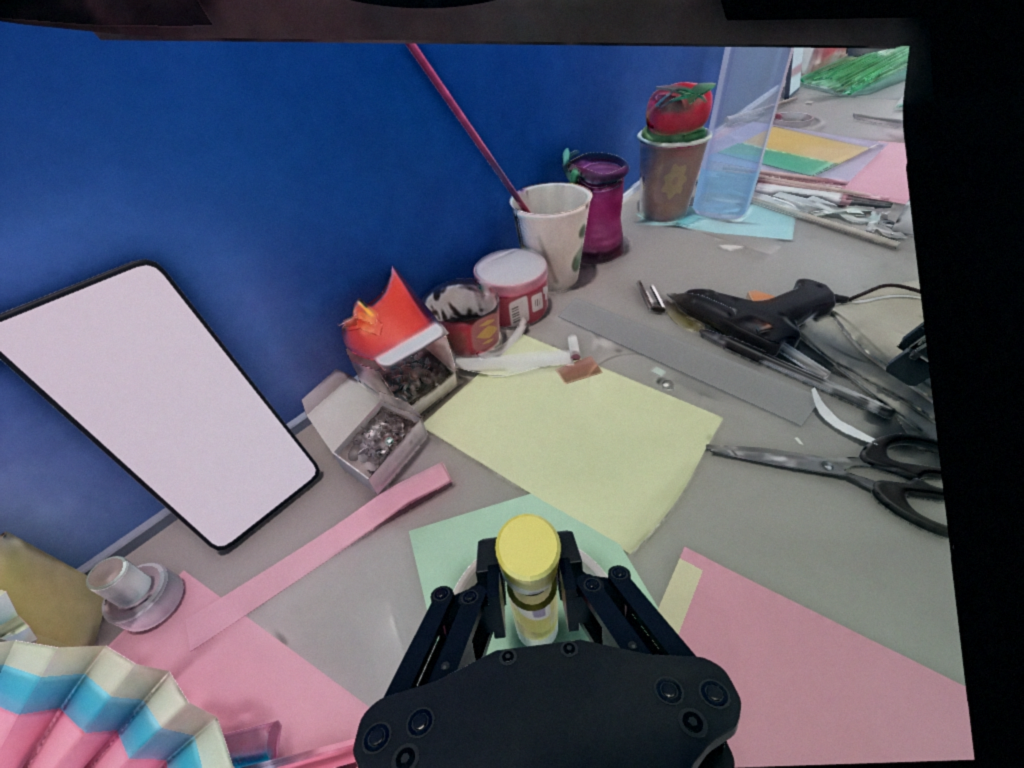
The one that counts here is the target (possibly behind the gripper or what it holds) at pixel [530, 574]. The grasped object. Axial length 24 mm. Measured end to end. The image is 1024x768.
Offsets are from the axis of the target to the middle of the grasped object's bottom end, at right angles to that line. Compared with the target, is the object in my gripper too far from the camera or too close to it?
It's too close to the camera.

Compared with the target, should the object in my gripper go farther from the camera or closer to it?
It should go farther from the camera.

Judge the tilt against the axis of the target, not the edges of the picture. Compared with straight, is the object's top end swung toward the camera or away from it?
The top end is swung toward the camera.

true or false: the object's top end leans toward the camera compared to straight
true

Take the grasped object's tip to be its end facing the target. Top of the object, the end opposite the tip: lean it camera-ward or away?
Away
